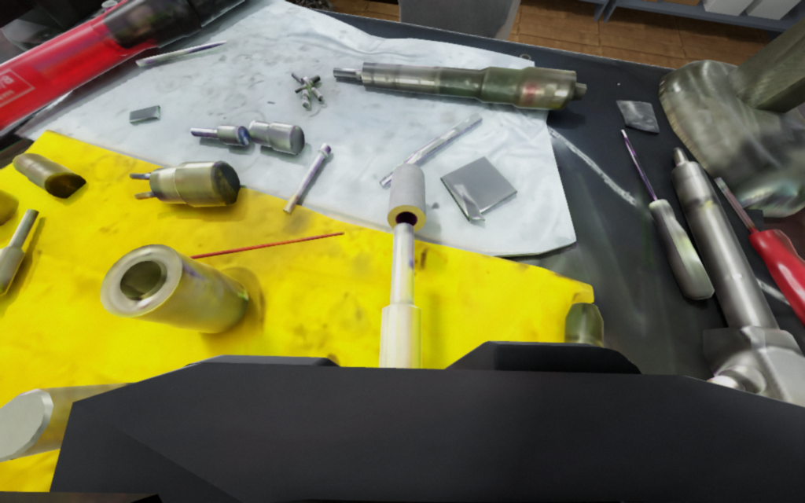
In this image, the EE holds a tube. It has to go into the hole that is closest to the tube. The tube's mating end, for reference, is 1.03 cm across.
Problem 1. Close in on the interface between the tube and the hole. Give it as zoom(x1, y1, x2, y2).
zoom(360, 180, 480, 300)
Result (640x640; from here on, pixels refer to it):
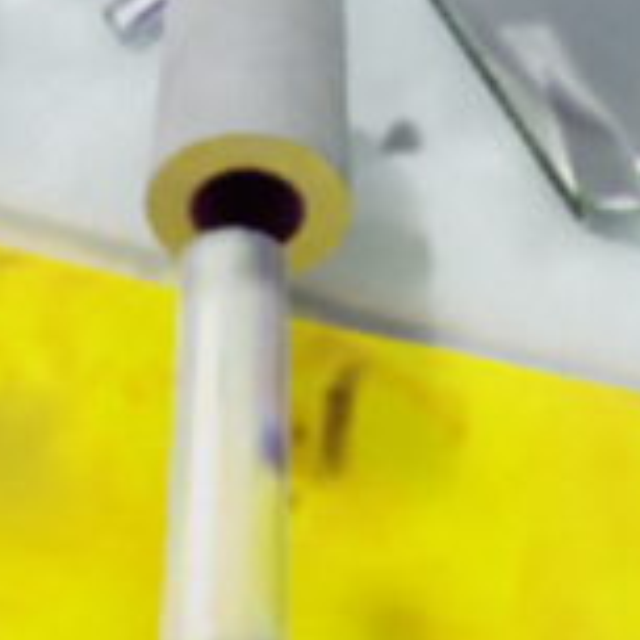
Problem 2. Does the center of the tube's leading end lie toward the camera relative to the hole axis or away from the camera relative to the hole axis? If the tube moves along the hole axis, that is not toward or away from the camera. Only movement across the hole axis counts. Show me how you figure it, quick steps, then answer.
Leading end at (234, 251), hole at (247, 212)
Gap along the axis ≈ 10.7 mm
Pushed straight in, it lands at (238, 174)
Its miss has a component of 36.9 px toward the camera
Scale that way ≈ 7.45 px/mm
Offset = 36.9 / 7.45 = 5.0 mm
=> Toward
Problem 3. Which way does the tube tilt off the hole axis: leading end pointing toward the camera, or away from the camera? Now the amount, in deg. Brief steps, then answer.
Leading end at (234, 251)
30 mm back along its center line: (226, 562)
If it were straight, that would be at (222, 516)
The difference has a component of 58.3 px away from the camera
At about 6.69 px/mm, that's 58.3 / 6.69 = 8.7 mm
Its back end leans asin(8.7 / 30) = 17° that way, so its leading end points toward the camera
=> Toward, 17°
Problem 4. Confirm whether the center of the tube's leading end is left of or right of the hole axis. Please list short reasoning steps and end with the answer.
Leading end at (234, 251), hole at (247, 212)
Gap along the axis ≈ 10.7 mm
Pushed straight in, it lands at (238, 174)
Its miss has a component of 10.6 px left
Scale that way ≈ 9.97 px/mm
Offset = 10.6 / 9.97 = 1.1 mm
=> Left
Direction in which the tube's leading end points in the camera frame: [0.03, -0.92, 0.39]
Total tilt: 17°
